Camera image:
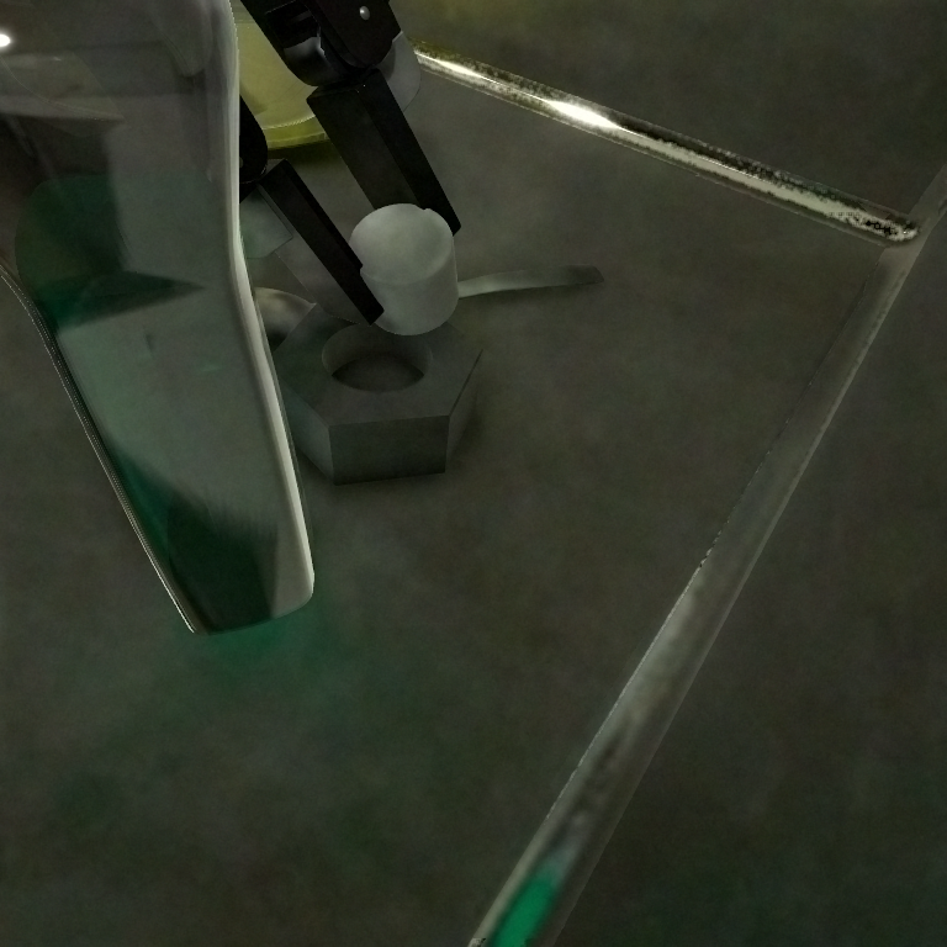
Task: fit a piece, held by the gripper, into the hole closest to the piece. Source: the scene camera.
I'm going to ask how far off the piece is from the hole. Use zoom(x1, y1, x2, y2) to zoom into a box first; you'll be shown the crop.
zoom(250, 190, 540, 480)
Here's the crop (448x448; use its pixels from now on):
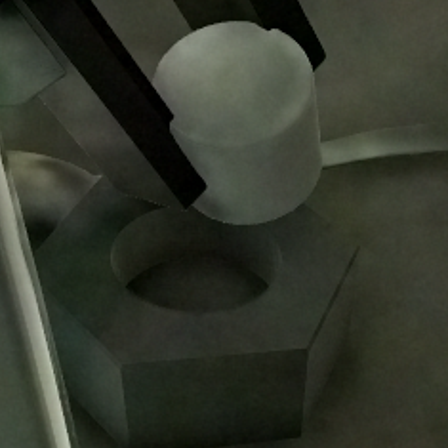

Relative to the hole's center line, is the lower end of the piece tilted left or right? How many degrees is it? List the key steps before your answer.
Lower end at (249, 163)
10 mm back along its center line: (240, 120)
If it were straight, that would be at (250, 105)
The difference has a component of 10.5 px left
At about 6.71 px/mm, that's 10.5 / 6.71 = 1.6 mm
Its top leans asin(1.6 / 10) = 9° that way, so its lower end points right
Answer: right, 9°

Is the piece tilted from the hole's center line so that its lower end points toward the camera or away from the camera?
away

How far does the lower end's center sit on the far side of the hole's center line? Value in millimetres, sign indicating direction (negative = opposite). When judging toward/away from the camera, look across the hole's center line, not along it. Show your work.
Lower end at (249, 163), hole at (197, 254)
Gap along the axis ≈ 6.4 mm
Pushed straight in, it lands at (248, 197)
Its miss has a component of 58.6 px away from the camera
Scale that way ≈ 3.89 px/mm
Offset = 58.6 / 3.89 = 15.1 mm
Answer: +15.1
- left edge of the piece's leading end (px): (176, 168)
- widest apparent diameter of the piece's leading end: 147 px
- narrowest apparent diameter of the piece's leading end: 119 px
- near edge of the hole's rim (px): (195, 311)
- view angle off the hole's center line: 51°
